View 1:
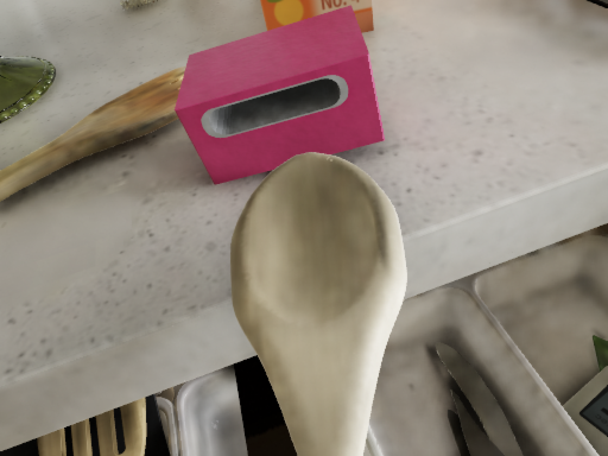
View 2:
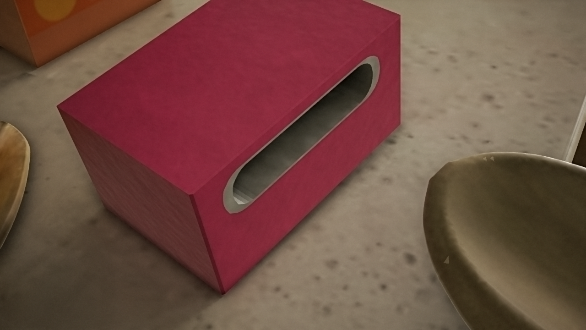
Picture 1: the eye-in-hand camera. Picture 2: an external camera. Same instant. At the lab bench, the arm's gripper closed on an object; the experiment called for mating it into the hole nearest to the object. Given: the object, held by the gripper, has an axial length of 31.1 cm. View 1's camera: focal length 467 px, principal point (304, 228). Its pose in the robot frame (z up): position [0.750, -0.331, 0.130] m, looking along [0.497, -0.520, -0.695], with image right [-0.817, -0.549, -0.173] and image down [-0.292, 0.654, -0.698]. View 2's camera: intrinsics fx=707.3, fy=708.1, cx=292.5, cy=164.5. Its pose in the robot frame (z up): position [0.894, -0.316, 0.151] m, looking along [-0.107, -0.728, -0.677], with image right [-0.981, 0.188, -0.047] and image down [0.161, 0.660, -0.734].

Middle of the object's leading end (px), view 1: (304, 157)
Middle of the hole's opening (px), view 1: (273, 107)
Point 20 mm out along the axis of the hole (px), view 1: (274, 135)
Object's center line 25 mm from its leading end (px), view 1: (309, 213)
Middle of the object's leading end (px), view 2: (436, 173)
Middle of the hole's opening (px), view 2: (307, 130)
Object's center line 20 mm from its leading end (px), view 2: (504, 223)
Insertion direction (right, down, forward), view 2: [-0.74, -0.43, 0.51]
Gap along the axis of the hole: 33 mm
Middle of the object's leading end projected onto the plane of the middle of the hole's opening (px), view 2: (332, 121)
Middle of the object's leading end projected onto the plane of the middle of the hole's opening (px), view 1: (299, 110)
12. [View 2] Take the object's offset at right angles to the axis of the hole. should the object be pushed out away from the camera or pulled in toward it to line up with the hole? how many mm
pulled in toward the camera, 9 mm
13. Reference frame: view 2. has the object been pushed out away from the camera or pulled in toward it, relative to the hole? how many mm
pushed out away from the camera, 9 mm
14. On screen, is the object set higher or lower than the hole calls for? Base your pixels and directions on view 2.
higher
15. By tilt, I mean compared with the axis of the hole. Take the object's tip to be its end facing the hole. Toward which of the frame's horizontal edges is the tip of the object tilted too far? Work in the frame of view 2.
Toward the top edge
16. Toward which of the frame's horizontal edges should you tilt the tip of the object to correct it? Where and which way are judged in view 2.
Toward the bottom edge
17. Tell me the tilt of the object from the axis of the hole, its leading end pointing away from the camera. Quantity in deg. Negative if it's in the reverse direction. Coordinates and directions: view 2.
-7.6
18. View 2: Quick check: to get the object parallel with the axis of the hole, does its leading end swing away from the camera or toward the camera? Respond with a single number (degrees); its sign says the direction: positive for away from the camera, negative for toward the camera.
+7.6
